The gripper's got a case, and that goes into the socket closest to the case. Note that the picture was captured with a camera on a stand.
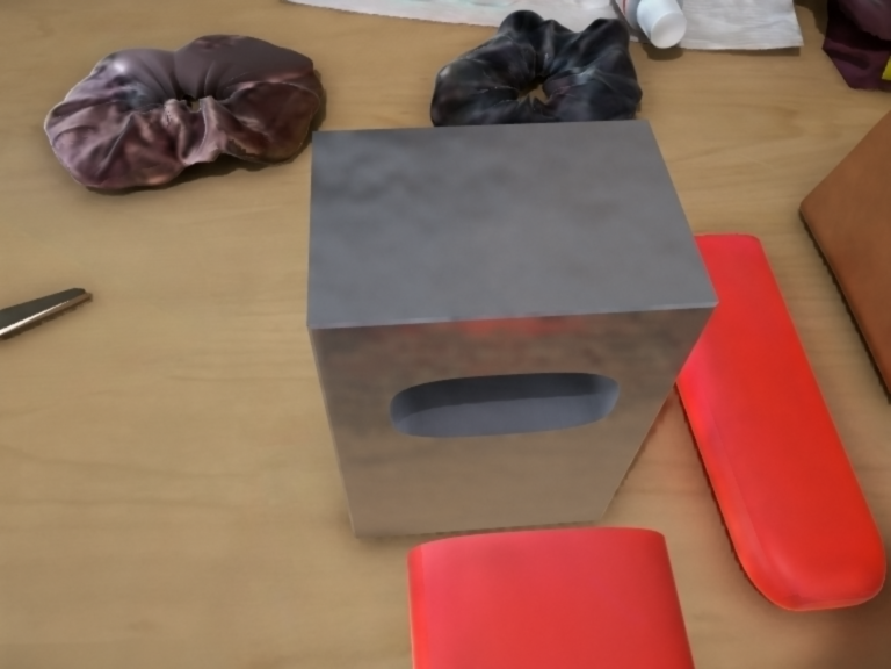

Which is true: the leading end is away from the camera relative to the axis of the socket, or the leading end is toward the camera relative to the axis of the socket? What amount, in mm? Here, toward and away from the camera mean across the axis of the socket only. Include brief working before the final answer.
Leading end at (535, 553), socket at (504, 406)
Gap along the axis ≈ 33.4 mm
Pushed straight in, it lands at (507, 381)
Its miss has a component of 24.6 px toward the camera
Scale that way ≈ 2.52 px/mm
Offset = 24.6 / 2.52 = 9.8 mm
=> Toward, 9.8 mm
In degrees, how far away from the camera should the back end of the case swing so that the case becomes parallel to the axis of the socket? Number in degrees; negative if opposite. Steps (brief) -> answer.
If it were straight, the case would be seen about 72° from end-on
It's seen about 70° from end-on
Its back end leans 72 - 70 = 2° toward the camera, so its leading end points away from the camera
=> 2
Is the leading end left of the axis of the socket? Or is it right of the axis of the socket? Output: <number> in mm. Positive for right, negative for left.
1.3
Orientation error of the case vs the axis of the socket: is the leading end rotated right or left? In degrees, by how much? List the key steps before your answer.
Leading end at (535, 553)
10 mm back along its center line: (545, 615)
If it were straight, that would be at (545, 616)
The difference has a component of 0.1 px left
At about 6.38 px/mm, that's 0.1 / 6.38 = 0.0 mm
Its back end leans asin(0.0 / 10) = 0° that way
=> 0 degrees
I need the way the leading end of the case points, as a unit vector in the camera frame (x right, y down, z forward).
[-0.08, -0.79, 0.61]
